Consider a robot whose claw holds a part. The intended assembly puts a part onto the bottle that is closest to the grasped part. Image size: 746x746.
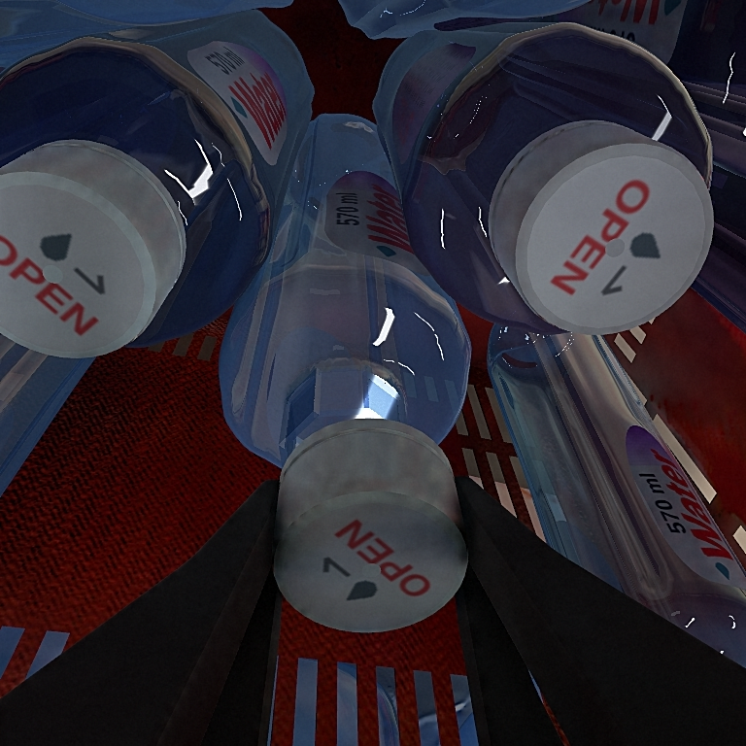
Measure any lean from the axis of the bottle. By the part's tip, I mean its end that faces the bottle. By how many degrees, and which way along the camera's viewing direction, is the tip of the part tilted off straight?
2.4° away from the camera
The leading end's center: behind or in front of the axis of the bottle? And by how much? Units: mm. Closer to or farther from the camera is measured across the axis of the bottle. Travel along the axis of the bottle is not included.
0.3 mm behind
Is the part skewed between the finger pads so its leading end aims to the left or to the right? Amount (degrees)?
0.5° left
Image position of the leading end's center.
(366, 489)
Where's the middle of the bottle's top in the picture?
(345, 461)
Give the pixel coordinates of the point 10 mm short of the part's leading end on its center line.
(368, 527)
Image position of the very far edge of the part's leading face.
(367, 554)
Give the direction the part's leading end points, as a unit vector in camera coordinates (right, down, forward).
[-0.05, -0.48, 0.87]
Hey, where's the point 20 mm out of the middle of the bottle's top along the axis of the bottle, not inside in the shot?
(346, 538)
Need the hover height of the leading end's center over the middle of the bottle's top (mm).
7.9
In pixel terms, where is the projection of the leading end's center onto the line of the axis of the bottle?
(346, 489)
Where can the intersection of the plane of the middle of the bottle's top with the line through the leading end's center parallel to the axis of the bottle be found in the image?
(365, 462)
